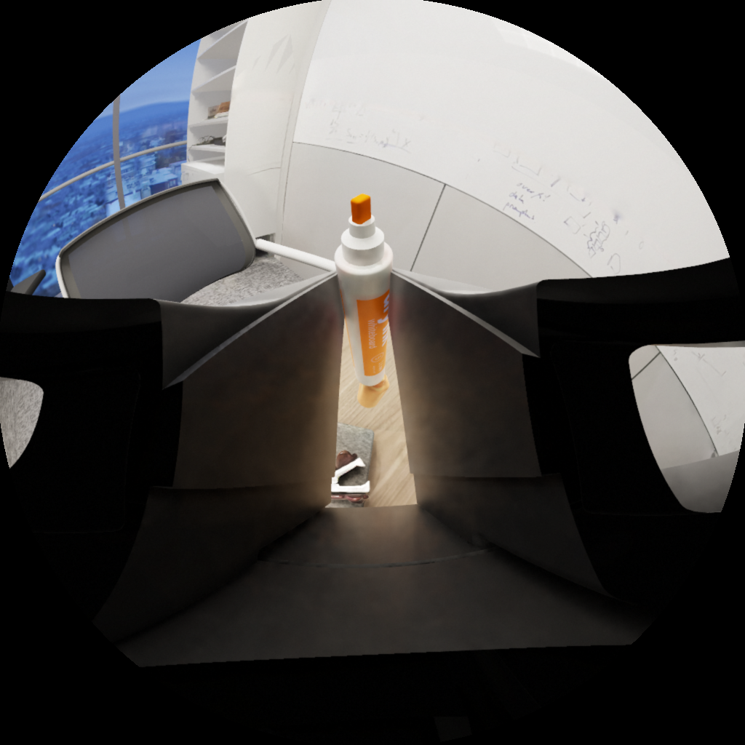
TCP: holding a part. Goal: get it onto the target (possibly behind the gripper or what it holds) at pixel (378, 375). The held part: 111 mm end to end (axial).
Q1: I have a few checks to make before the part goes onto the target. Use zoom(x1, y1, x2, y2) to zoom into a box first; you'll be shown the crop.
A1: zoom(320, 320, 420, 420)
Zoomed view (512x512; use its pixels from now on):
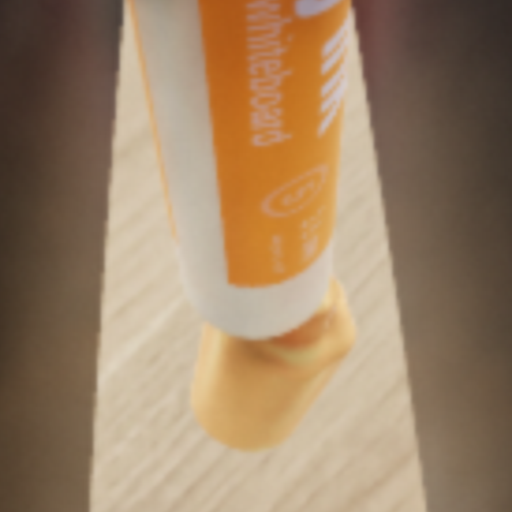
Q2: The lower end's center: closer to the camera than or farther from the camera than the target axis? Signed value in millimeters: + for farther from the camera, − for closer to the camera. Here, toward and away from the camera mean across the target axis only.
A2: -6.0
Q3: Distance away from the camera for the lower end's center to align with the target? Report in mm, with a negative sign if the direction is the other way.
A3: 6.0
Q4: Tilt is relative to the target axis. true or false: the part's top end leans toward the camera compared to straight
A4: true
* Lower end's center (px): [255, 269]
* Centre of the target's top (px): [298, 282]
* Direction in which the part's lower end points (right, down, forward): [0.01, 0.38, 0.92]
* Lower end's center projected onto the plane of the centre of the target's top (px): [243, 300]
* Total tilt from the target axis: 21°
